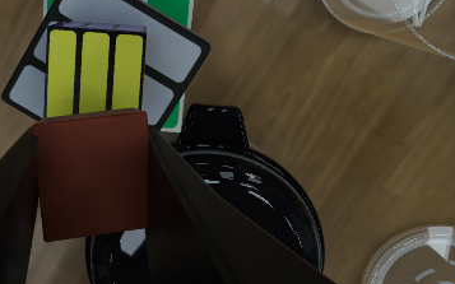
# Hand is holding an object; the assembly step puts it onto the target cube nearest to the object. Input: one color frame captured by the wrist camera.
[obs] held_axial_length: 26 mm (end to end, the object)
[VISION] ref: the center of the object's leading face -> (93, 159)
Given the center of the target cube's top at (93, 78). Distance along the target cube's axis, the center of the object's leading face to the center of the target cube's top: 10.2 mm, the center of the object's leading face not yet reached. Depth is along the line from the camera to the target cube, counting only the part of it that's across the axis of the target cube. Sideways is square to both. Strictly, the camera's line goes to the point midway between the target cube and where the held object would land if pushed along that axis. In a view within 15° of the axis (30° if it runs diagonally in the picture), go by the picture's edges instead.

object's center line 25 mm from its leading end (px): (96, 175)
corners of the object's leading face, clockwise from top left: (41, 118), (134, 107), (145, 200), (51, 212)
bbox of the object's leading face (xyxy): [41, 107, 145, 212]
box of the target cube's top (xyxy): [42, 25, 147, 130]
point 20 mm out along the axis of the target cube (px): (85, 93)
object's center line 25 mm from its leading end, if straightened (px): (80, 198)
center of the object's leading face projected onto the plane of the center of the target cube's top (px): (97, 147)

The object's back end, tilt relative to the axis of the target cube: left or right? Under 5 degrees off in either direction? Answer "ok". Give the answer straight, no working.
ok

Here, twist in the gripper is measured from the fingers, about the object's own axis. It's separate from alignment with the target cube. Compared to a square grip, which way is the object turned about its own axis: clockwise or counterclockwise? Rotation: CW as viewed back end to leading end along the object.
counterclockwise

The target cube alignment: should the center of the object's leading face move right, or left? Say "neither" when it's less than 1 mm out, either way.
left

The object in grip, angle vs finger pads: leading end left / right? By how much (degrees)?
0 degrees

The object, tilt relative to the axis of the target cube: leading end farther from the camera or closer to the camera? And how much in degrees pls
farther, 14 degrees

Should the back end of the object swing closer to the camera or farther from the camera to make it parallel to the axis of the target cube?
farther

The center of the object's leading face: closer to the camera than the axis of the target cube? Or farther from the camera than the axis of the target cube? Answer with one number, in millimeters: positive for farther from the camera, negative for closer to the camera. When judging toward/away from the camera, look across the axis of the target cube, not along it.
18.6

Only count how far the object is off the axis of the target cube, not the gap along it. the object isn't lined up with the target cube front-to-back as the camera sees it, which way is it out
back, away from the camera

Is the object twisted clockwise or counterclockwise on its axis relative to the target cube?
counterclockwise

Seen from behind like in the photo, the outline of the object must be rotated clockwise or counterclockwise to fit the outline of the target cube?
clockwise
